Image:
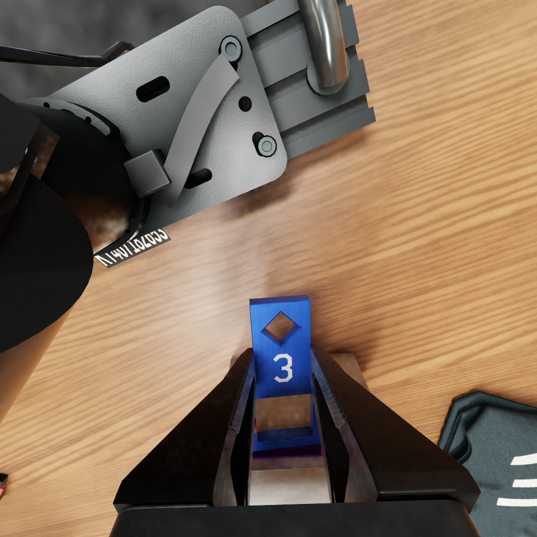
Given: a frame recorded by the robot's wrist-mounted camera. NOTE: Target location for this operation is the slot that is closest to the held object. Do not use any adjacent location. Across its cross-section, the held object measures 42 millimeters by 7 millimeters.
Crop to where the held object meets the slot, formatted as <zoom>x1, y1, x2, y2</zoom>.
<zoom>180, 250, 400, 470</zoom>
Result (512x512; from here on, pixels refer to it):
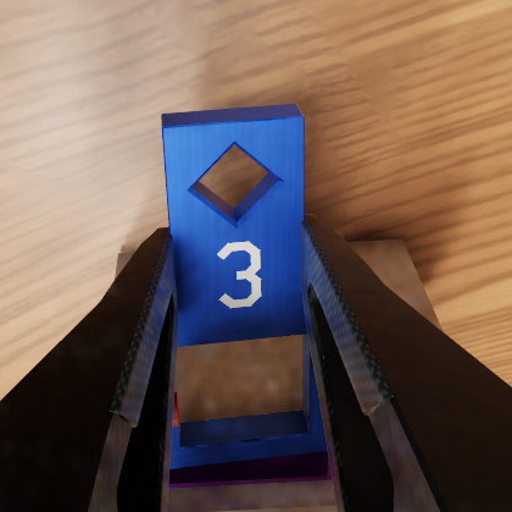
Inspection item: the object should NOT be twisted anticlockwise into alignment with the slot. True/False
True
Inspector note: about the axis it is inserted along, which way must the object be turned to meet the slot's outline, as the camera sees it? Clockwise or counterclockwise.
clockwise
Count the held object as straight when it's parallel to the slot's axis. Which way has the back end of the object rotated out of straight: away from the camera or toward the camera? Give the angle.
Away from the camera, 7.9°
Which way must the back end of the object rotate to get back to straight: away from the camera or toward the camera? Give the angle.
Toward the camera, 7.9°
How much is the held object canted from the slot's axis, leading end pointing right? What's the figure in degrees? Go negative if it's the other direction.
0.5
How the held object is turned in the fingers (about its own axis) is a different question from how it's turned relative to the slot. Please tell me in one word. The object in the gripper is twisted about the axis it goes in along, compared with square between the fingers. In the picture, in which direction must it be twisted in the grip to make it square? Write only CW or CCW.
CW
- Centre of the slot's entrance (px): [243, 462]
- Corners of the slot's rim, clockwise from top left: [155, 450], [328, 441], [335, 475], [154, 484]
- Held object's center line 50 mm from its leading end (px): [237, 268]
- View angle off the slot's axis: 31.2°
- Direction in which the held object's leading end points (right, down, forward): [0.05, 0.96, 0.29]
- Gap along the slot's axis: 4.9 mm
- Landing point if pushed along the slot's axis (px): [244, 460]
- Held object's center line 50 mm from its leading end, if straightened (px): [240, 292]
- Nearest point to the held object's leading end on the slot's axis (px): [243, 449]
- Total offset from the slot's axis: 0.6 mm
